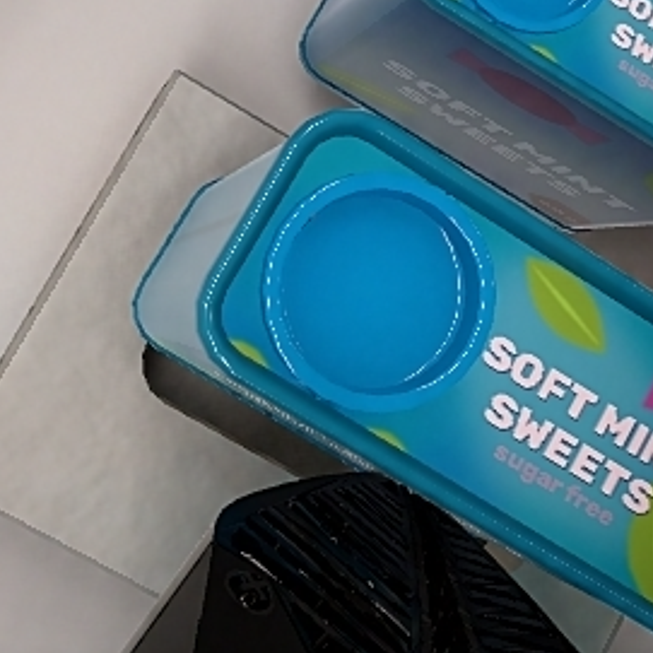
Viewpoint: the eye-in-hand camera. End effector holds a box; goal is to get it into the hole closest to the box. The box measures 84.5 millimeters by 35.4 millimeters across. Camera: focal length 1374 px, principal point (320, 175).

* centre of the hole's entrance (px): (370, 400)
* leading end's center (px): (354, 357)
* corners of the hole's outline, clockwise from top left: (227, 200), (599, 418), (509, 595), (123, 380)
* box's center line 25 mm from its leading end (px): (388, 363)
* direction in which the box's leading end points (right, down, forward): [-0.21, 0.09, 0.97]
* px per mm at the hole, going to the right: 4.9
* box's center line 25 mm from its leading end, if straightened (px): (387, 367)
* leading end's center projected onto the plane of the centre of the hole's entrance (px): (340, 353)
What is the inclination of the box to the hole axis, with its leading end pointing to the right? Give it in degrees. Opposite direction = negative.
0
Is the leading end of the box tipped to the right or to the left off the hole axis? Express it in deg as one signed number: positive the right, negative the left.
0
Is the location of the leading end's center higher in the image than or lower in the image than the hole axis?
higher
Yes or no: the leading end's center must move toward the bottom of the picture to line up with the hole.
yes
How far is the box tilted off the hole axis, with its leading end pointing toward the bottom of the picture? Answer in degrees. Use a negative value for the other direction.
1
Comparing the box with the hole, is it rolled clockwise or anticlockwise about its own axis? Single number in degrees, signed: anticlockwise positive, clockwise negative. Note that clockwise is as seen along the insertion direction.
-2
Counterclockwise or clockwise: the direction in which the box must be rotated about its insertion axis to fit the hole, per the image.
counterclockwise
